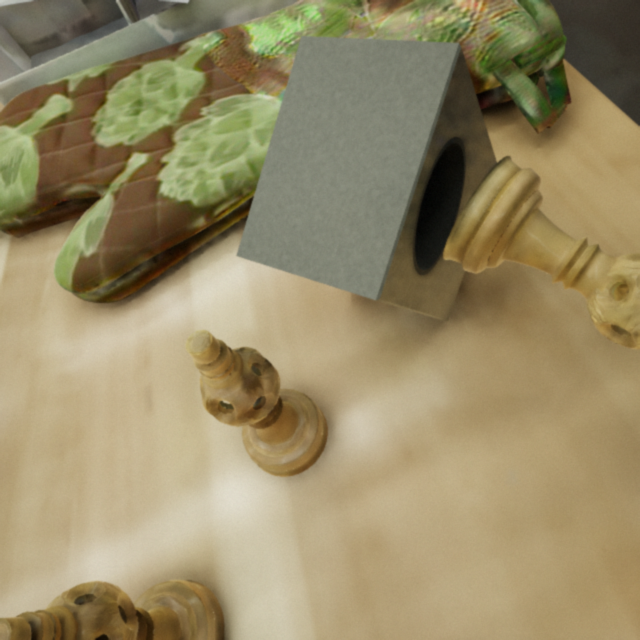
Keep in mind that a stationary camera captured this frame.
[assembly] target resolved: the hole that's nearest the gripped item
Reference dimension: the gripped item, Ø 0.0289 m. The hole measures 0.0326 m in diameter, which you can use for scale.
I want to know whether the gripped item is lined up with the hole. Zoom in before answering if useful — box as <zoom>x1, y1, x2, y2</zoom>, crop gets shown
<zoom>250, 10, 640, 400</zoom>
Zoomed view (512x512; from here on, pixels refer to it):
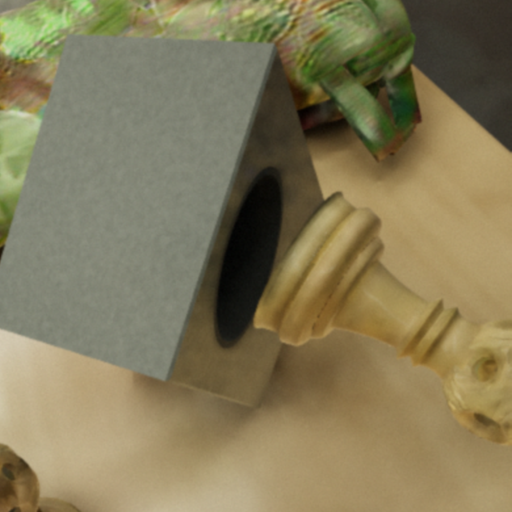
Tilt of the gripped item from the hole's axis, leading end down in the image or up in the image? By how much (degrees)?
Up, 16.6°
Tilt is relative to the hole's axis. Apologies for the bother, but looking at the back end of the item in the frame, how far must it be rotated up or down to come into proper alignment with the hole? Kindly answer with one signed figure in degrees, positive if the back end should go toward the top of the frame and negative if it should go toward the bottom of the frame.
+16.6°
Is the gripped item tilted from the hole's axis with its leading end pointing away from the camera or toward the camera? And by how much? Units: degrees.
Toward, 0.6°
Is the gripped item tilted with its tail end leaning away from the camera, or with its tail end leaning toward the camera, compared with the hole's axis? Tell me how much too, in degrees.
Away, 0.6°
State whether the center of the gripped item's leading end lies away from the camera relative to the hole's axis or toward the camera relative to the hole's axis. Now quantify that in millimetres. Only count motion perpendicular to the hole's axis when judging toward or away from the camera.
Away, 1 mm
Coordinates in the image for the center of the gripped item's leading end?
(297, 263)
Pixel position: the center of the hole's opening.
(250, 261)
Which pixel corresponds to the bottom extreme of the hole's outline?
(229, 341)
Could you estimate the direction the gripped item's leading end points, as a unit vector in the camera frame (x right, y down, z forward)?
[-0.76, -0.56, 0.34]
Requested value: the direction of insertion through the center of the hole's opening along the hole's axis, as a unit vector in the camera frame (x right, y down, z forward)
[-0.84, -0.30, 0.44]
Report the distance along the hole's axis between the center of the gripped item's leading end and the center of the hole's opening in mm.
9 mm
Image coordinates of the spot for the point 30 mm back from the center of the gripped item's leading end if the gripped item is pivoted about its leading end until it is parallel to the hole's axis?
(470, 298)
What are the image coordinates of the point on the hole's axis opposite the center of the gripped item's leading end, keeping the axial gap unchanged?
(294, 270)
